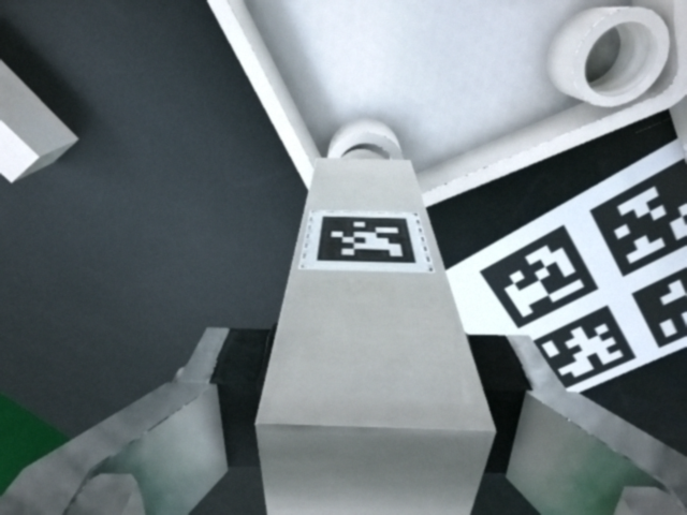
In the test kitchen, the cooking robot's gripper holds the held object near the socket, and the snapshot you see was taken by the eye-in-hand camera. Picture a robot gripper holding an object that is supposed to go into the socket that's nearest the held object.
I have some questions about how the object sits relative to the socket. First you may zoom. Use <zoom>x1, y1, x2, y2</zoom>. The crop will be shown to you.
<zoom>250, 100, 490, 340</zoom>
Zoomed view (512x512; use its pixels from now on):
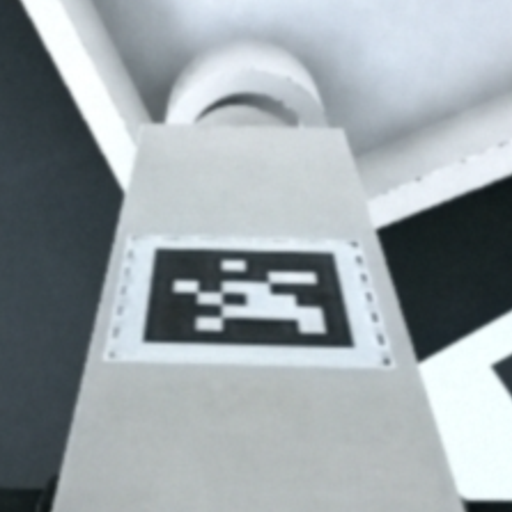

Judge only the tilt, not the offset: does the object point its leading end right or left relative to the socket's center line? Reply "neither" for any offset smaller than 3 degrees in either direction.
neither

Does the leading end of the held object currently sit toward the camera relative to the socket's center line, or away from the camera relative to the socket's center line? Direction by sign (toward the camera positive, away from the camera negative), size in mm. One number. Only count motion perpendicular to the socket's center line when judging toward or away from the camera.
3.3

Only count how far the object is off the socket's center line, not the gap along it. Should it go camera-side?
No.

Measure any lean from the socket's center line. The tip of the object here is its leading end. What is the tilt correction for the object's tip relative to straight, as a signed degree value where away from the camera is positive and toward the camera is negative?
+2.5°

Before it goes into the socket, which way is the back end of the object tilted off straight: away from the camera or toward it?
The back end is tilted 2.5° away from the camera.
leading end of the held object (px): (236, 157)
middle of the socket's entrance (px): (246, 156)
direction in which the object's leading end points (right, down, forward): [0.02, -0.53, 0.85]
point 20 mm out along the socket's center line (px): (248, 193)
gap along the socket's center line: 10.4 mm
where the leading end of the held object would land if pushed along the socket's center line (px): (236, 140)
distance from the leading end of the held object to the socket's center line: 3.8 mm
